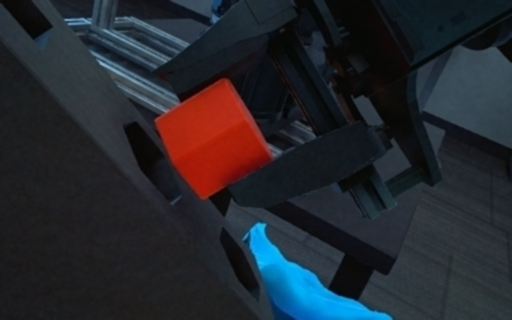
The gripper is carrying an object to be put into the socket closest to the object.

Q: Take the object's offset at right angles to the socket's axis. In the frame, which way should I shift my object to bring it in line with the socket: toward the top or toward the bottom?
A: top
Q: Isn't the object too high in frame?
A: No
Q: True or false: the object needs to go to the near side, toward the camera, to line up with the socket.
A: False
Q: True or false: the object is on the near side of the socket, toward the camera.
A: True
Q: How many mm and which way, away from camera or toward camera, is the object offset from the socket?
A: 2.3 mm toward the camera.
